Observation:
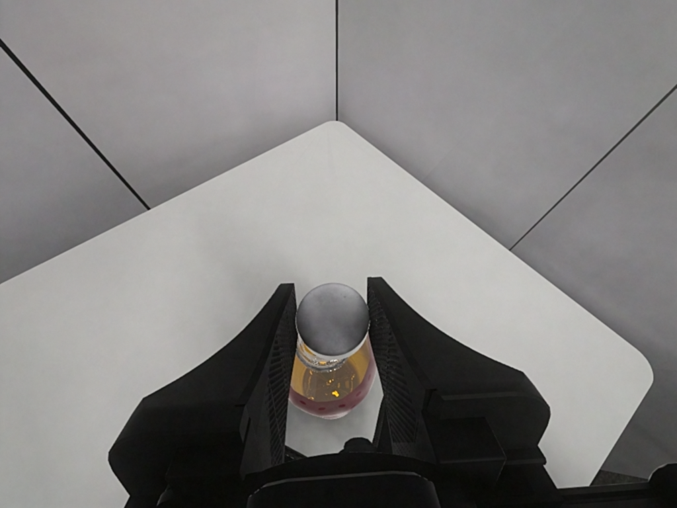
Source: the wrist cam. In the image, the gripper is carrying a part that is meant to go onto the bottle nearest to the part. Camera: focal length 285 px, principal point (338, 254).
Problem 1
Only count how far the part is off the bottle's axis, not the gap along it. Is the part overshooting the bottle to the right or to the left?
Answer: right
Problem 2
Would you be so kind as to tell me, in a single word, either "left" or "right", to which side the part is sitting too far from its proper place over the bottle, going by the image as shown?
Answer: right
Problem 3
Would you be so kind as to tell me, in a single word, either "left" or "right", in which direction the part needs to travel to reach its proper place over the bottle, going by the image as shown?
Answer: left
